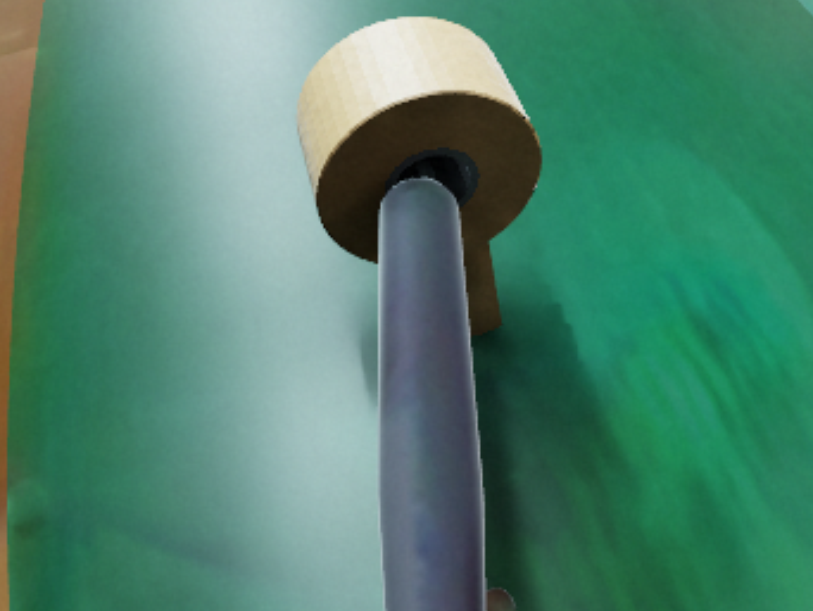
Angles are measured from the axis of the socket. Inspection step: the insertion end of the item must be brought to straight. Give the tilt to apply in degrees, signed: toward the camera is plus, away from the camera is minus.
9°

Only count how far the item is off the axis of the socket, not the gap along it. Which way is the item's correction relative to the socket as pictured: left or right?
Right

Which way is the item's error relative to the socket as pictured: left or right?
Left

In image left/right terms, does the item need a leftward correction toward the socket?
No

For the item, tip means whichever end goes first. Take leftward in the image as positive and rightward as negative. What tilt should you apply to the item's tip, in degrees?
11°
